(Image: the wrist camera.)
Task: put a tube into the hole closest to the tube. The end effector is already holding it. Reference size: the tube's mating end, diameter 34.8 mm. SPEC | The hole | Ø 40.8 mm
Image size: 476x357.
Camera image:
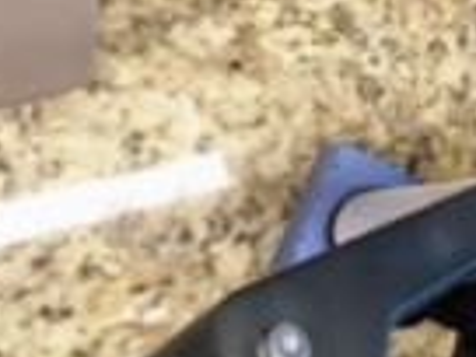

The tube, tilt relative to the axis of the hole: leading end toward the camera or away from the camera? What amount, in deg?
Can't tell exactly from this view: somewhere between 17 deg toward and 13 deg away. A closer look or another angle would help.

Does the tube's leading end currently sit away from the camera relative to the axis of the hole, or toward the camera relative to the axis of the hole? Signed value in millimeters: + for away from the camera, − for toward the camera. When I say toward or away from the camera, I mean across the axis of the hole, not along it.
-4.9

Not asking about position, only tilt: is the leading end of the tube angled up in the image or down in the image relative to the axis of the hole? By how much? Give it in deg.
Hard to tell from this view: somewhere between 6 deg up and 23 deg down. A closer look or another angle would help.

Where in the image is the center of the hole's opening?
x=373, y=235

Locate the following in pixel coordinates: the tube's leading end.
x=372, y=231

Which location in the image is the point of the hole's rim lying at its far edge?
x=415, y=242

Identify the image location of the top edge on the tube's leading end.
x=378, y=191

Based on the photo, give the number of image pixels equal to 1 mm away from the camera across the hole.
2.1

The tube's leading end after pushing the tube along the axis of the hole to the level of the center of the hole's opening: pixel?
x=363, y=230
